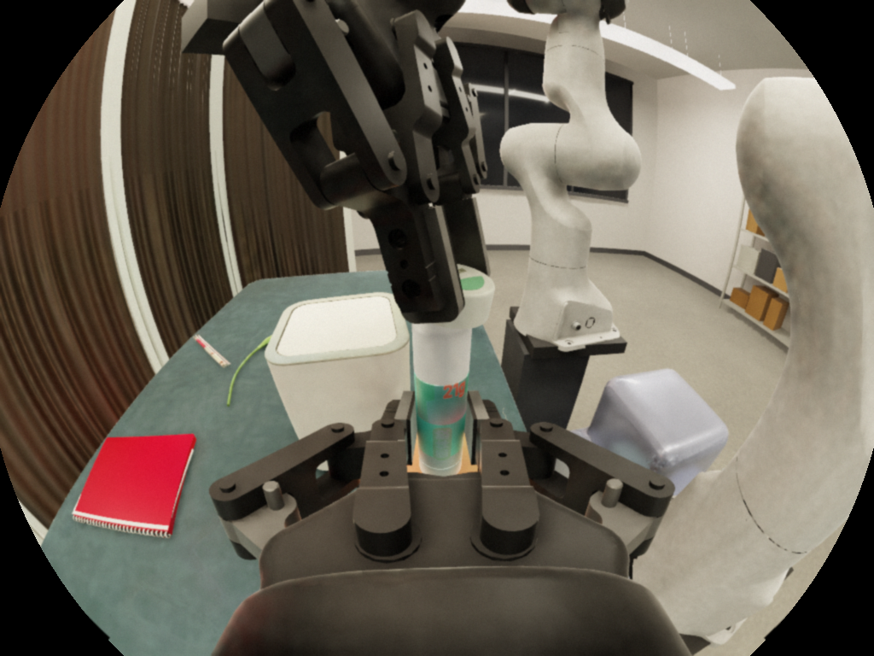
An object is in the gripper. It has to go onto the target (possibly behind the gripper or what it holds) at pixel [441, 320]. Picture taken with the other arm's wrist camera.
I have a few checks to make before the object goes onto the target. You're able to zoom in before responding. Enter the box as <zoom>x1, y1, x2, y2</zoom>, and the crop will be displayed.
<zoom>390, 250, 510, 370</zoom>
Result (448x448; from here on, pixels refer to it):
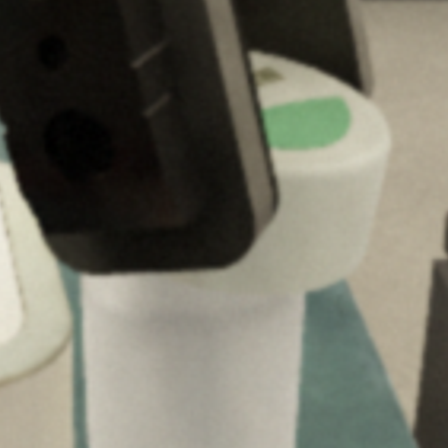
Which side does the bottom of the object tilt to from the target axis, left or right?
Left
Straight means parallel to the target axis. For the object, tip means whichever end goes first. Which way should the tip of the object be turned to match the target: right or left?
Right
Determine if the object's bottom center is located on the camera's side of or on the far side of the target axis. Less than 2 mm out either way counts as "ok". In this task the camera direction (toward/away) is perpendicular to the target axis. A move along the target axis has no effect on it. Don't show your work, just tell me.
Far side
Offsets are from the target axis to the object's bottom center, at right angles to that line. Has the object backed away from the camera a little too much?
Yes
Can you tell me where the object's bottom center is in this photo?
[223, 216]
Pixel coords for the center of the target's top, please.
[193, 261]
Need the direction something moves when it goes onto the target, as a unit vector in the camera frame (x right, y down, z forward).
[0.01, 0.88, 0.48]
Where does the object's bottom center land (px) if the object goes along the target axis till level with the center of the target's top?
[223, 251]
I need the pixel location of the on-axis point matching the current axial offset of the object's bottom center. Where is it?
[193, 226]
